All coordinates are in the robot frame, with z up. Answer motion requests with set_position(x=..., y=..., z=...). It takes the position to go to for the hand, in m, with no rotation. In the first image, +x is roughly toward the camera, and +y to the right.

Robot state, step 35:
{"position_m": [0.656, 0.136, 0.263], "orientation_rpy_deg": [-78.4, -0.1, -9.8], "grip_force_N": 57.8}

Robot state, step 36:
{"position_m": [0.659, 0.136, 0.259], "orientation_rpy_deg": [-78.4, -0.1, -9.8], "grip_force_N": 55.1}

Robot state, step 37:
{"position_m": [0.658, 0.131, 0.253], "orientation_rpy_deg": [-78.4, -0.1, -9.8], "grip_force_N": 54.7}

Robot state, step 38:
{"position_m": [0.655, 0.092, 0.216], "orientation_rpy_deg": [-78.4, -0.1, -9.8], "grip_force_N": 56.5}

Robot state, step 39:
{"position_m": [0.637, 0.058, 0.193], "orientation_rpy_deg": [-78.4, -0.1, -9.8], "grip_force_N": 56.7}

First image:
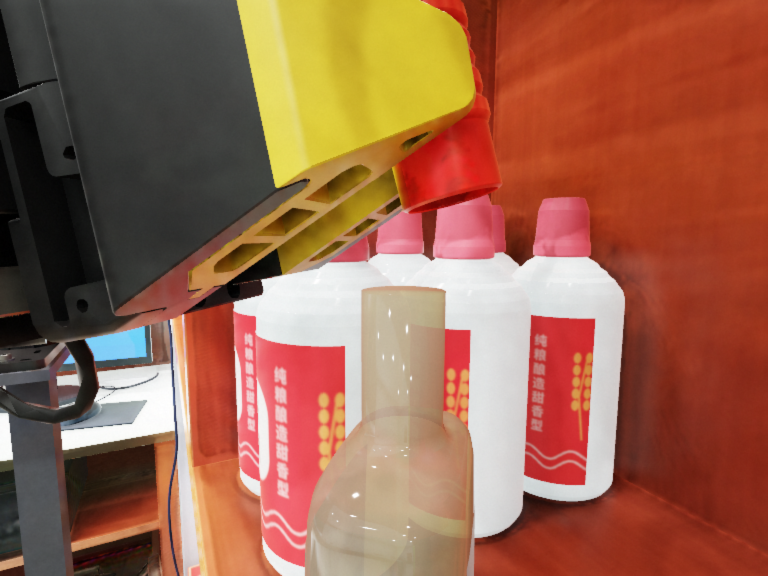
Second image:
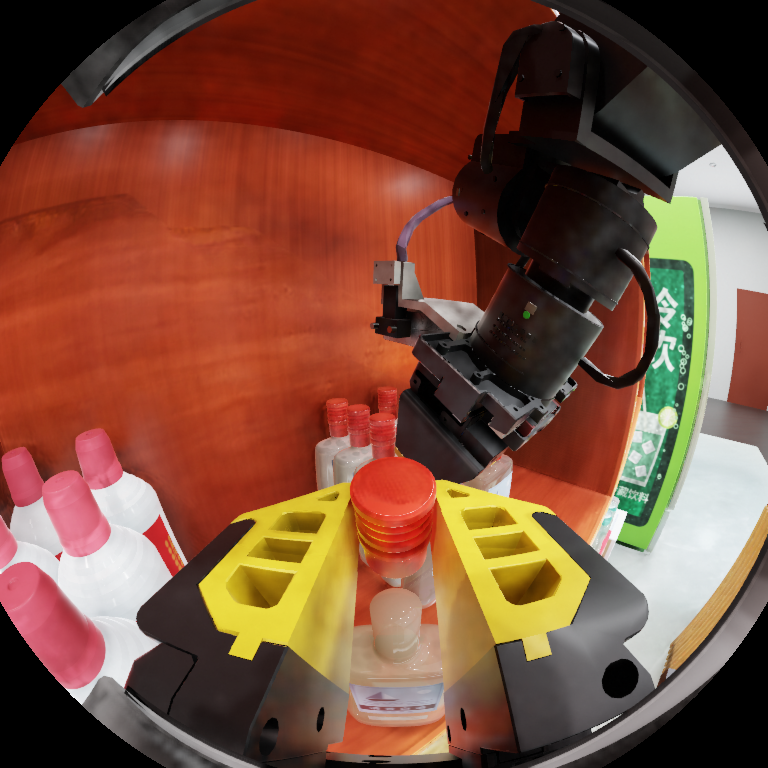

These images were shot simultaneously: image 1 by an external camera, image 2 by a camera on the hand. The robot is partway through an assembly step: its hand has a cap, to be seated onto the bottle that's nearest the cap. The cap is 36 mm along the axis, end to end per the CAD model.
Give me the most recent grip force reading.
56.7 N
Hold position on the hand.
set_position(x=0.637, y=0.058, z=0.193)
